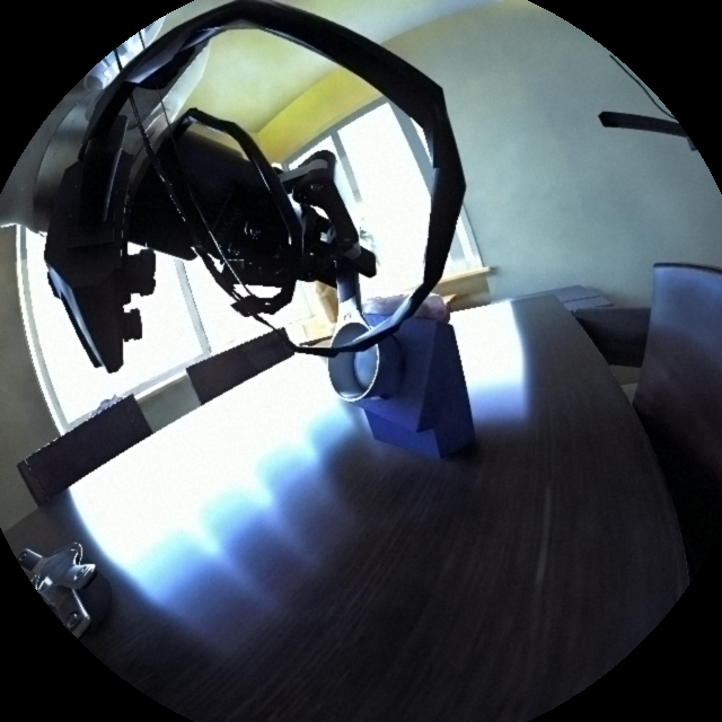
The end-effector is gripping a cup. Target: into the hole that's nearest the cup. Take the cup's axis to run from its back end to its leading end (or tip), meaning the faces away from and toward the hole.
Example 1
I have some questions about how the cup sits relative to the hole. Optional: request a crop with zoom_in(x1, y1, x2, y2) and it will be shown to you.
zoom_in(290, 280, 440, 430)
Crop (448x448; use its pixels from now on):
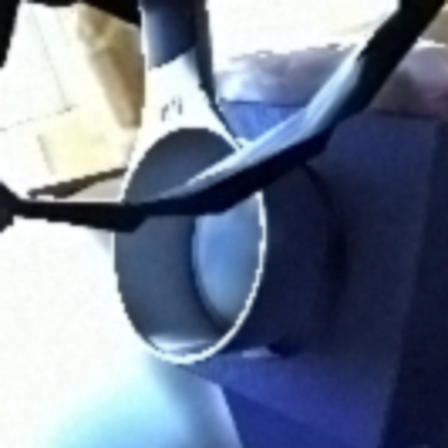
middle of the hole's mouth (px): [263, 256]
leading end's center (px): [252, 247]
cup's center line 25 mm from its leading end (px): [178, 241]
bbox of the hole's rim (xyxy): [194, 151, 347, 362]
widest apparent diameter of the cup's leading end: 200 px
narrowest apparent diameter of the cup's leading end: 139 px
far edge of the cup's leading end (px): [188, 246]
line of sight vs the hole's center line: 44°
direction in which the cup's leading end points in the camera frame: [0.75, 0.06, 0.66]
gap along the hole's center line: 2.2 mm
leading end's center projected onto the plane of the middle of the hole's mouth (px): [258, 247]
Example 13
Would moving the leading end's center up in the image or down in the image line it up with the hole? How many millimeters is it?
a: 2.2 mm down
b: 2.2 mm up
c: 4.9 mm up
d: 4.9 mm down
a
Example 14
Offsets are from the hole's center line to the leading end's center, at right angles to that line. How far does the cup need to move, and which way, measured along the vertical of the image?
2.2 mm toward the bottom
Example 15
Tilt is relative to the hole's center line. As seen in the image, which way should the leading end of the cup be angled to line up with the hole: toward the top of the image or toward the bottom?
top
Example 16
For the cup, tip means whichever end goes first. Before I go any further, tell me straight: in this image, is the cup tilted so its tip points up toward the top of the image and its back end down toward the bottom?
No
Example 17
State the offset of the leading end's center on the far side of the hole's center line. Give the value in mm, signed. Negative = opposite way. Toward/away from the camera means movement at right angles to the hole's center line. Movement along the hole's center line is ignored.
2.1
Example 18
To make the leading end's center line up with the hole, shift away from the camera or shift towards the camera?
towards
